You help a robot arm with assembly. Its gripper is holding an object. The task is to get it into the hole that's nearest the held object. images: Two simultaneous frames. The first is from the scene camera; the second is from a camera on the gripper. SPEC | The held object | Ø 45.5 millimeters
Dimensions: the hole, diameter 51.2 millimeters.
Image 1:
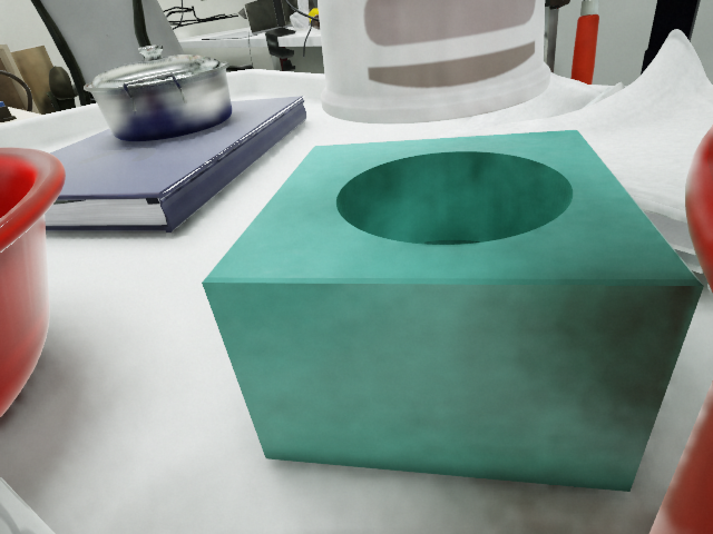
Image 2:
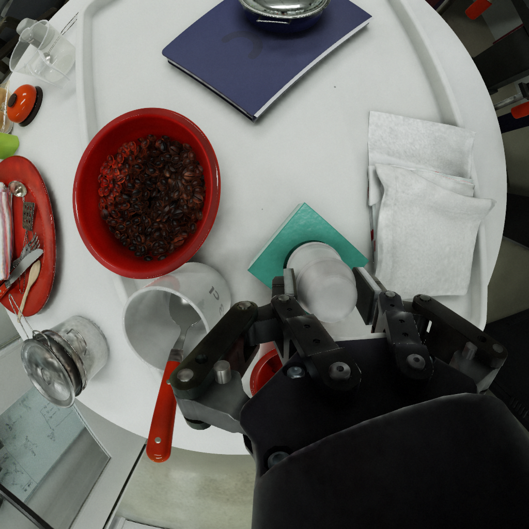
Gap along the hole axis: 21 mm
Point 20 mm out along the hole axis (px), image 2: [315, 274]
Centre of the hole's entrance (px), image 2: [312, 269]
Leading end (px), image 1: [430, 92]
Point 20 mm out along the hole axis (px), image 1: [447, 96]
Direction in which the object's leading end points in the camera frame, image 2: [0.04, -0.20, 0.98]
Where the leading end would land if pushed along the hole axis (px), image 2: [311, 264]

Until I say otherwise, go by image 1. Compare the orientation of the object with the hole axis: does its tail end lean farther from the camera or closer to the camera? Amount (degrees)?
Closer, 1°
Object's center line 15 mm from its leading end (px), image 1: [427, 10]

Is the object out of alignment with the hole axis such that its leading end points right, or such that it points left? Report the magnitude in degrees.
Right, 1°

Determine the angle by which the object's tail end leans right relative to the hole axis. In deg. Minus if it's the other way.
-1
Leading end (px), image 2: [314, 270]

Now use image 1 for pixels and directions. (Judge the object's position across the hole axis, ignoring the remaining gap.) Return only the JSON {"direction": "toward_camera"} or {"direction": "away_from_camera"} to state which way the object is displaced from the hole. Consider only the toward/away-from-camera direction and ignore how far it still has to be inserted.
{"direction": "away_from_camera"}

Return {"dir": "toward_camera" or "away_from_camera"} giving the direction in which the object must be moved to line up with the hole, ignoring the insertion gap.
{"dir": "toward_camera"}
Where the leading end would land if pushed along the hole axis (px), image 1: [433, 185]
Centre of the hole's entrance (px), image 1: [448, 188]
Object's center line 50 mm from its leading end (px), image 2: [326, 288]

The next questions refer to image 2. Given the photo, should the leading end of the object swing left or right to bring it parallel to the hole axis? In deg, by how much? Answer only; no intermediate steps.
Left, 1°

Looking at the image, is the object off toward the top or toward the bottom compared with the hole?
It's off toward the top of the image.

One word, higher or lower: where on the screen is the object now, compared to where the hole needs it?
higher
